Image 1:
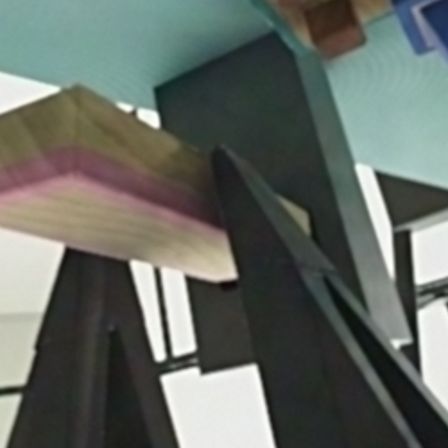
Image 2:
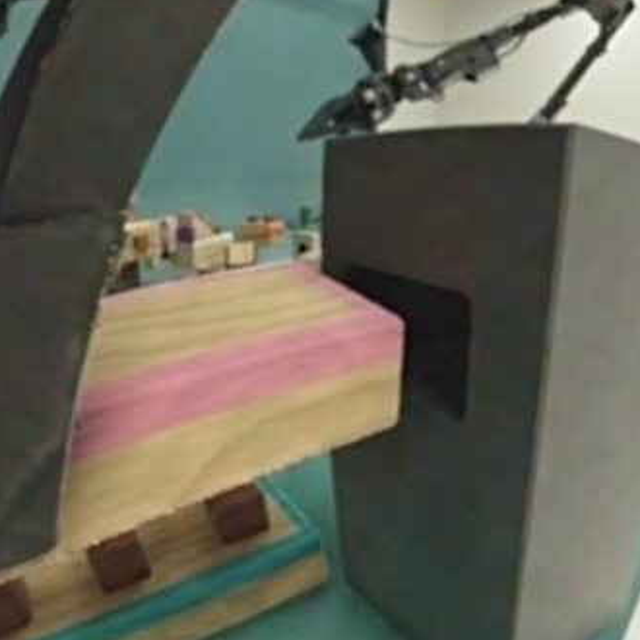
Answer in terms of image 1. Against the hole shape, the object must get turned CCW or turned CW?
CCW

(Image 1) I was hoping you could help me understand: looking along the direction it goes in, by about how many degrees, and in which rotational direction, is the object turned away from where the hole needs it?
7° clockwise

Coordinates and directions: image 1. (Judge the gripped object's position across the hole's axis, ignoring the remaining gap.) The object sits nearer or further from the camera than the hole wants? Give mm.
Nearer, 2.2 mm.

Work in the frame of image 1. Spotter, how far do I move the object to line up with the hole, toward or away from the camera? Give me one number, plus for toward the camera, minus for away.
-2.2 mm

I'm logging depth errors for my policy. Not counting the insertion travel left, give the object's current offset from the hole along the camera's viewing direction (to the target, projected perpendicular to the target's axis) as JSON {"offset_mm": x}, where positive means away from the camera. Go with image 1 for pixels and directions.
{"offset_mm": -2.2}

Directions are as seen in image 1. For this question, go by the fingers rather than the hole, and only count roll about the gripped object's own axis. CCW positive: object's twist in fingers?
-7°

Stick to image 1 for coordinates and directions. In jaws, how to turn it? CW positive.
-7°

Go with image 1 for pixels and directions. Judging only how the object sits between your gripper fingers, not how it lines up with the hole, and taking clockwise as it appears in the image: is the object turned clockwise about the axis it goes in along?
Yes
